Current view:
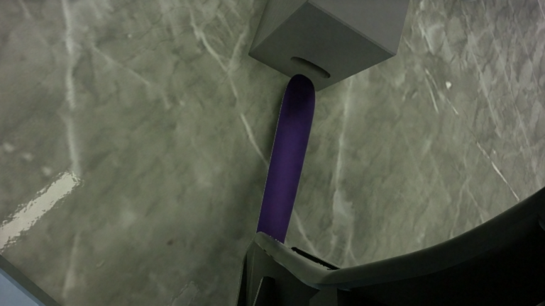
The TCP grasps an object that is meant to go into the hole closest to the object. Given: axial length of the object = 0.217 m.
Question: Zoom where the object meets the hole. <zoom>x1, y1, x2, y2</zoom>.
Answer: <zoom>220, 20, 370, 170</zoom>
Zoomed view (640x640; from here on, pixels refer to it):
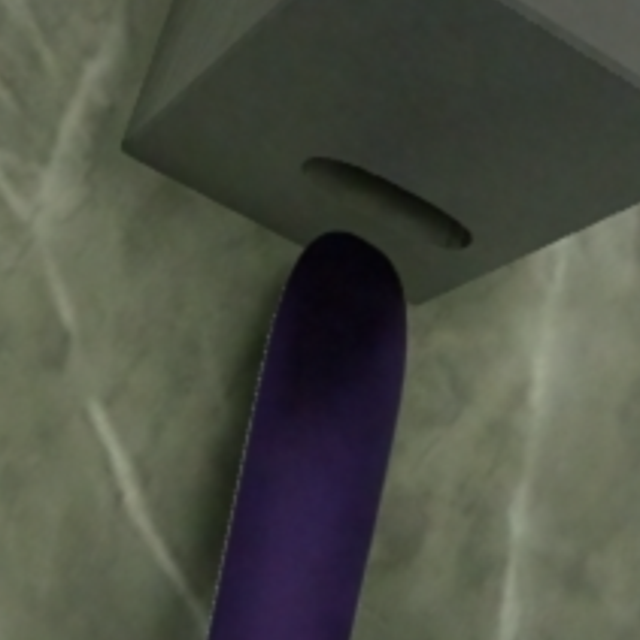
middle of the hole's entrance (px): (388, 204)
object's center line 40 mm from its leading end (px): (295, 540)
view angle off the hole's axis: 62 degrees
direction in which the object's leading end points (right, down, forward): [0.21, -0.87, 0.45]
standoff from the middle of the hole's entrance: 4.6 mm
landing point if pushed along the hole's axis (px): (371, 210)
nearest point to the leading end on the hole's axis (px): (377, 238)
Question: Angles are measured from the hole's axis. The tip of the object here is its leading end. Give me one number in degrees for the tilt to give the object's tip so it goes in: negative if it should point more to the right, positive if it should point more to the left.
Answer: -4°
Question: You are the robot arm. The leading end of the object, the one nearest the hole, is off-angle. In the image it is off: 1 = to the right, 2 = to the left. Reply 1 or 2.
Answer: 2
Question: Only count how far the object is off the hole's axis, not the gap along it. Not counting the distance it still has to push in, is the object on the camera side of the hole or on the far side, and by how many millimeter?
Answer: On the far side, 2.6 mm.
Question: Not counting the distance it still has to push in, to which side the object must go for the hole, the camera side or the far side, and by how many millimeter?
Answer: To the camera side, 2.6 mm.
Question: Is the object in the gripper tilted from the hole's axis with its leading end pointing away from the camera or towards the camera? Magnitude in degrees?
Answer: away, 12 degrees
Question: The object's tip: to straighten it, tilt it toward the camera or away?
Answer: Toward, by 12°.
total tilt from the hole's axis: 13 degrees
